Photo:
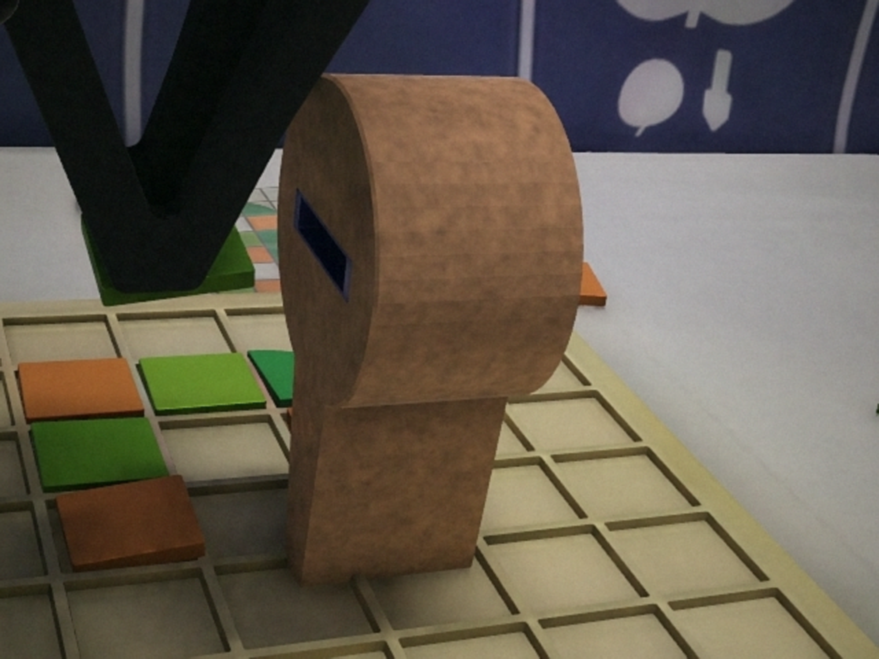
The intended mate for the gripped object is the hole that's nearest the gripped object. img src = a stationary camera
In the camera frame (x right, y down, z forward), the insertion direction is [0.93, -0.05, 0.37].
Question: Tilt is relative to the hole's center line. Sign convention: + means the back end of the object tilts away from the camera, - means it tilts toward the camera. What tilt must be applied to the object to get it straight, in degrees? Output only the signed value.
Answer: -2.9
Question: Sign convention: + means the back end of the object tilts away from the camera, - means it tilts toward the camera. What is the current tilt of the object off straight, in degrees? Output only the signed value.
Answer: +2.9
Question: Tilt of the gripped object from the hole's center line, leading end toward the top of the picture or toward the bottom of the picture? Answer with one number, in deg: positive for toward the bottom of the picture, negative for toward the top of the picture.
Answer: -4.7
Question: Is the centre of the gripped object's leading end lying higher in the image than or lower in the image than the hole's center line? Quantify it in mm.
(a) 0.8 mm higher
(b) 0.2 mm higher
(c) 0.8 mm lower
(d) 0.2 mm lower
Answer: a
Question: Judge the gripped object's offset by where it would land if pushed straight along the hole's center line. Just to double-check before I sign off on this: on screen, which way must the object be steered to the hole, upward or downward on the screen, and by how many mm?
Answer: Downward, 0.8 mm
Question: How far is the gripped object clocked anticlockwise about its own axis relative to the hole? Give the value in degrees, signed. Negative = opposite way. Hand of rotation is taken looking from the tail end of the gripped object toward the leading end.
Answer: -7.5
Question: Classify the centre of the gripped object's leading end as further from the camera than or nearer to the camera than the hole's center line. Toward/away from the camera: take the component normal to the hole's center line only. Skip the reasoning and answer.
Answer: further
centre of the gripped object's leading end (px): (239,240)
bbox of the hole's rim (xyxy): [297, 196, 346, 293]
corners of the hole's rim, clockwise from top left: (300,196), (346,258), (343,293), (297,228)
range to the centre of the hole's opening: 26.5 cm
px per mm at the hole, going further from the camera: 1.6
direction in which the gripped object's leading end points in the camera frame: [0.94, -0.13, 0.31]
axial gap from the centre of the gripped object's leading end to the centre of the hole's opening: 14.5 mm
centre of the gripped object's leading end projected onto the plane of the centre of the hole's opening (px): (316,238)
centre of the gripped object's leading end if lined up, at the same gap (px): (243,244)
